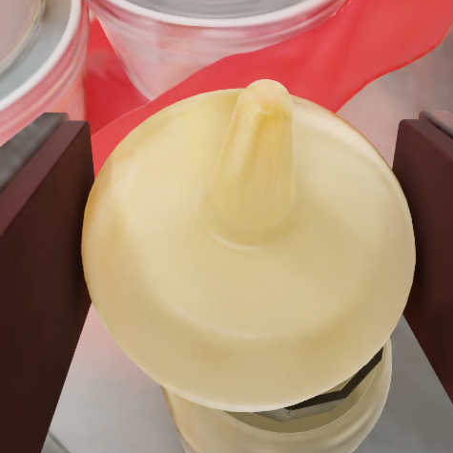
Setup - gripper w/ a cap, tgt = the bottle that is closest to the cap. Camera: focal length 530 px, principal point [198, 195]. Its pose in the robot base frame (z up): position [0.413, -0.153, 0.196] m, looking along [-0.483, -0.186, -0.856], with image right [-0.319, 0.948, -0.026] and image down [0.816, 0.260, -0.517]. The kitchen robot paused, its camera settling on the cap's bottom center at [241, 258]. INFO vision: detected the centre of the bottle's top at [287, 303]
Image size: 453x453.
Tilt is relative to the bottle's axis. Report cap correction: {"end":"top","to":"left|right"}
{"end":"top","to":"left"}
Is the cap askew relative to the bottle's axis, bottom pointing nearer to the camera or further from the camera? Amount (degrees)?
6 deg further
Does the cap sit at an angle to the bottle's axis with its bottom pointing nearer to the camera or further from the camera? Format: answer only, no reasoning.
Further
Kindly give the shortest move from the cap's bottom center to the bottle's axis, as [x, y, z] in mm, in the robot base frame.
[-3.6, 8.7, 0.0]
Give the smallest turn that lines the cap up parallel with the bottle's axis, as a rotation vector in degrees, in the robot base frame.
[2, -6, 0]
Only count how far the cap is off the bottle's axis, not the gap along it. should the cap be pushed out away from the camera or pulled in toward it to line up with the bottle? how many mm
pushed out away from the camera, 3.2 mm
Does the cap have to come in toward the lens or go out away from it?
out
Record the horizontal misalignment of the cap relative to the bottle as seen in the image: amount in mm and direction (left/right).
8.9 mm left
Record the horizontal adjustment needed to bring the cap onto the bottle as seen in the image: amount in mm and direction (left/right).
8.9 mm right
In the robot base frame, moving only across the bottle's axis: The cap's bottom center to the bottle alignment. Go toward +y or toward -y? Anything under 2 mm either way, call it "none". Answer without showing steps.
+y
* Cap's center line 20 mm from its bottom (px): [249, 204]
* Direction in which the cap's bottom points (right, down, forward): [0.03, 0.41, 0.91]
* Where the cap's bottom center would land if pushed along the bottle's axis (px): [236, 307]
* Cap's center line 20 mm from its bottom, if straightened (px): [248, 186]
